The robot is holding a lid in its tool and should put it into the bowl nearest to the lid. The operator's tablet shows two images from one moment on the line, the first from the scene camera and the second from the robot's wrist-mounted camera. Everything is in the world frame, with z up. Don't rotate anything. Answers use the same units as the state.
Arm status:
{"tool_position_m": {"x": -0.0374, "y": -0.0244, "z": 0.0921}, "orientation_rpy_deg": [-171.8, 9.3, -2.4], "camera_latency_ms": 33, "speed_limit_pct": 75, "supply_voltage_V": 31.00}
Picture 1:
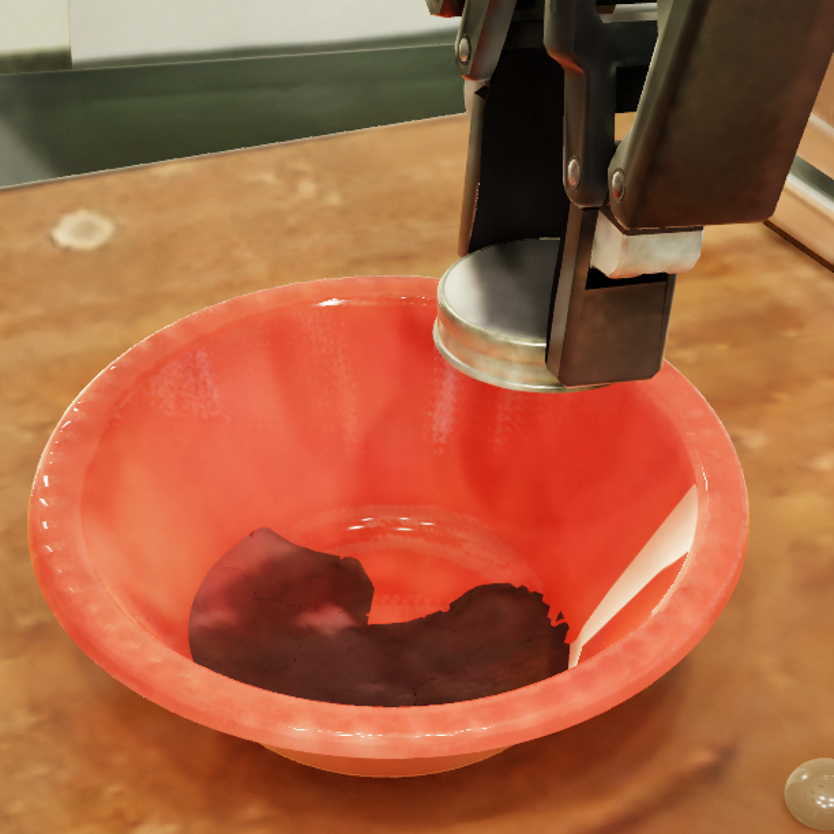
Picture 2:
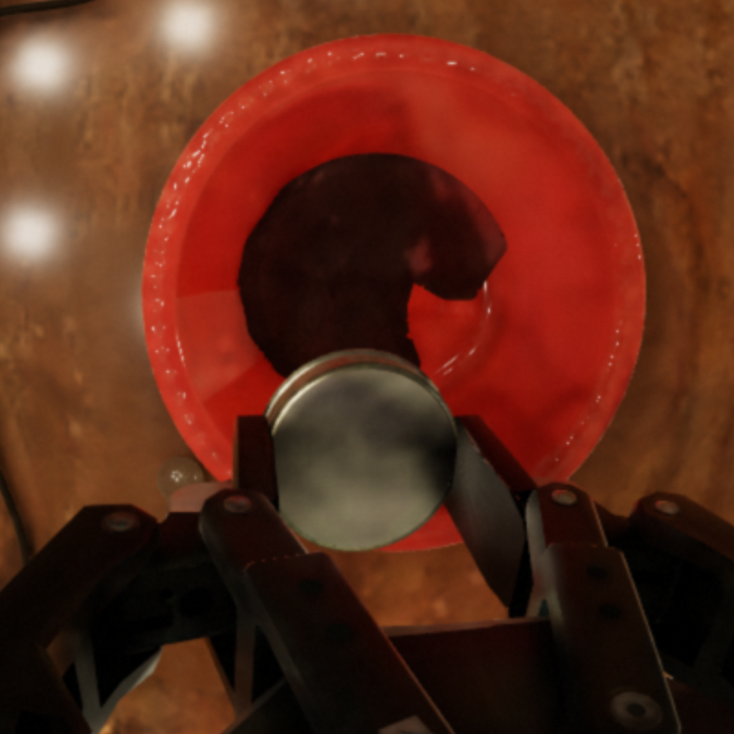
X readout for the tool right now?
-0.0374 m
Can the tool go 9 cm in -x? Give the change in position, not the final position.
{"x": -0.0900, "y": 0.0000, "z": 0.0000}
